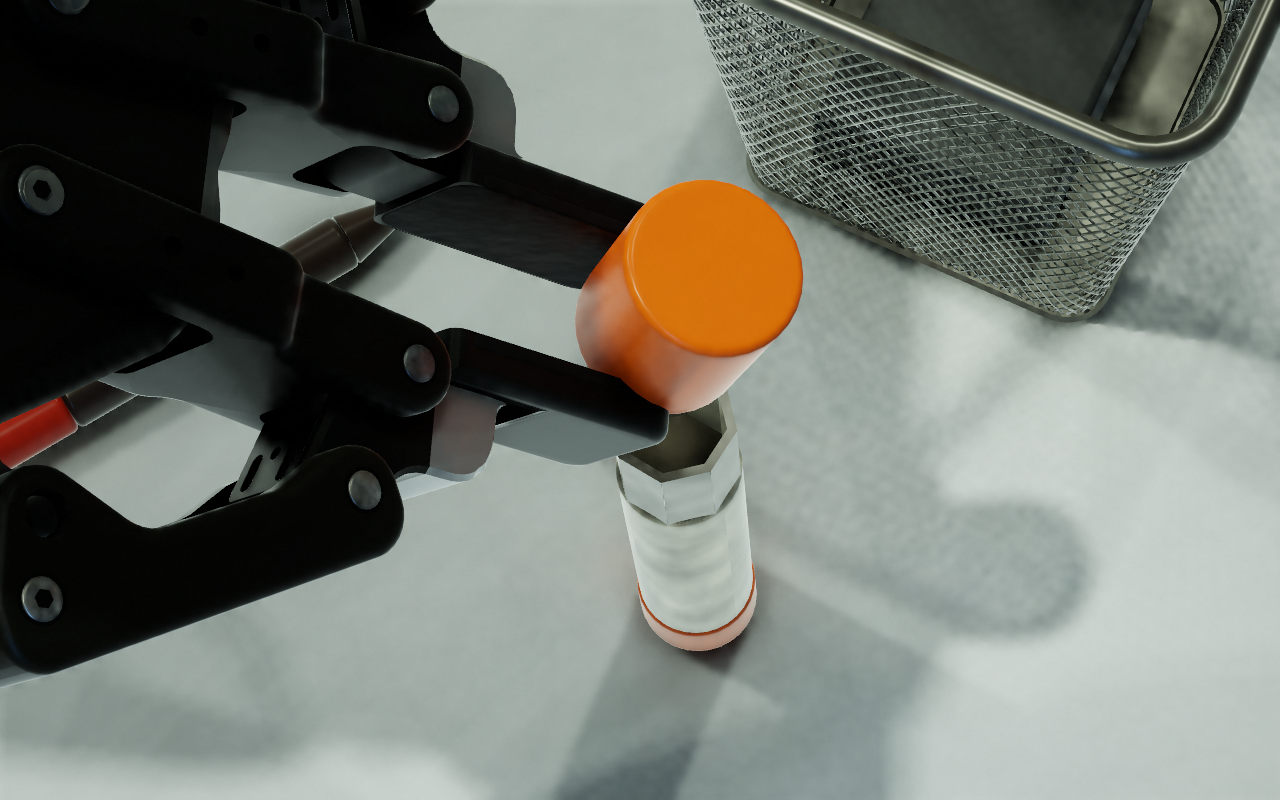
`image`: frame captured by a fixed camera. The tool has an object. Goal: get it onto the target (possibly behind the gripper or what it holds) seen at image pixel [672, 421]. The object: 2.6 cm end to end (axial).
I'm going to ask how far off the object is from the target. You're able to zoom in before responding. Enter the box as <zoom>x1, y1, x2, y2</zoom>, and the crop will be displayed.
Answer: <zoom>480, 230, 900, 650</zoom>
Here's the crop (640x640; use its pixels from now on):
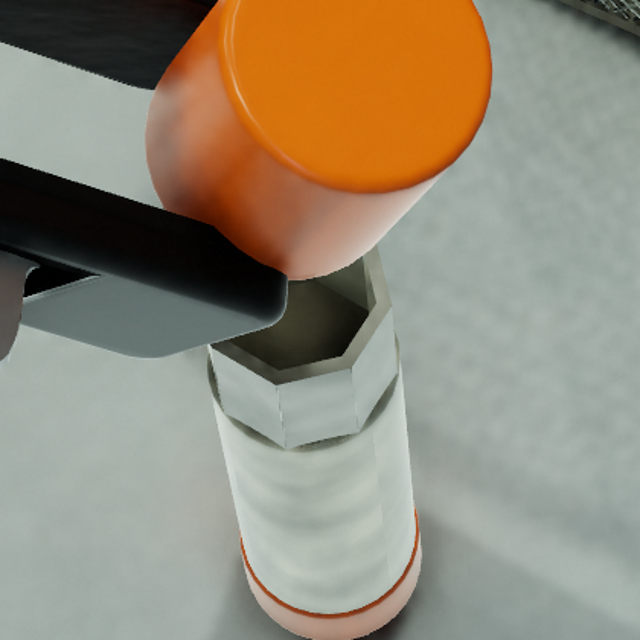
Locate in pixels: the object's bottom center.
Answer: (273, 154)
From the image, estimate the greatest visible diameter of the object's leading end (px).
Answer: 272
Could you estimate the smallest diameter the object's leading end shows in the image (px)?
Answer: 245
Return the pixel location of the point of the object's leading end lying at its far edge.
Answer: (259, 25)
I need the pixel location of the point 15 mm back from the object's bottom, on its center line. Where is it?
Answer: (321, 98)
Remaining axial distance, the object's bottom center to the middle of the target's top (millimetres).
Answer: 38.1 mm
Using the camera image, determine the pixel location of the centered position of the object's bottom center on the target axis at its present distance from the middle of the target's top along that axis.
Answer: (275, 152)
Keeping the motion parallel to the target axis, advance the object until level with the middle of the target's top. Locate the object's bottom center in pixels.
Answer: (290, 292)
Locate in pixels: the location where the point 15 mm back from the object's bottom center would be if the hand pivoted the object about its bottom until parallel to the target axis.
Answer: (265, 93)
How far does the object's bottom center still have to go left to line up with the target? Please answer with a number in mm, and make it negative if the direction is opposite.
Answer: -0.3
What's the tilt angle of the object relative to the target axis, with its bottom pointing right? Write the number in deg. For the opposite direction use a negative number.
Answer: -18
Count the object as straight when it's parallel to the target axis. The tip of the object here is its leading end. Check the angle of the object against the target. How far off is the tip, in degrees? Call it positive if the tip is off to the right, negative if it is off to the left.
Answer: -18°
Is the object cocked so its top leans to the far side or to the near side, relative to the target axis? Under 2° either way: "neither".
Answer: near side
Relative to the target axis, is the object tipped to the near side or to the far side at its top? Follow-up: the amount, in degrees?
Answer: 3° to the near side
